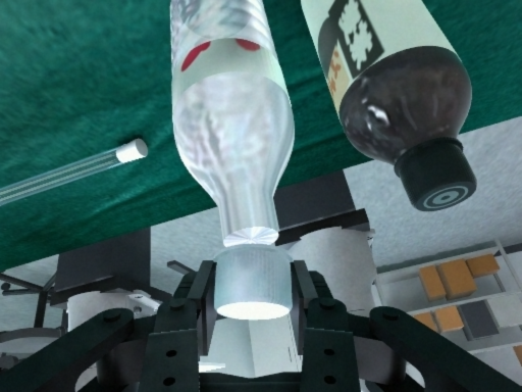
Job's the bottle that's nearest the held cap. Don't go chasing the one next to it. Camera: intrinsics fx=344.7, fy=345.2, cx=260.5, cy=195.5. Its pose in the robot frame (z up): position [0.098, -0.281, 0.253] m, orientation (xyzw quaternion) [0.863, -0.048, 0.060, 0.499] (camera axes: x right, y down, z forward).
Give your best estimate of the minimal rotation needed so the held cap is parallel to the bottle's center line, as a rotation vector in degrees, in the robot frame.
[2, 9, 0]
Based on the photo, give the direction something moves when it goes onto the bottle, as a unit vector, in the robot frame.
[0.00, 0.00, -1.00]
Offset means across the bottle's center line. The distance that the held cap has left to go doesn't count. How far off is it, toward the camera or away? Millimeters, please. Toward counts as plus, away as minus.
+5.3 mm
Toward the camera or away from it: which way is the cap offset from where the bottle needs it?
Toward
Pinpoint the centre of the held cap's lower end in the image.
(253, 259)
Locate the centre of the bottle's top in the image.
(251, 239)
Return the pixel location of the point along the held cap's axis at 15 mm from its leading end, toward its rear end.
(253, 294)
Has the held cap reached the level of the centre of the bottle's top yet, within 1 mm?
no
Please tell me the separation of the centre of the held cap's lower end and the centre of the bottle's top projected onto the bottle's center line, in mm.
11.6
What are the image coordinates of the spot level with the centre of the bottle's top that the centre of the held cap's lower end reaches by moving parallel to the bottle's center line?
(249, 235)
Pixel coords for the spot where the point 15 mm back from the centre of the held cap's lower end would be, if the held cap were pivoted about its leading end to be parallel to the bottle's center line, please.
(258, 294)
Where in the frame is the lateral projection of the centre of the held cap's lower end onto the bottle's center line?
(254, 263)
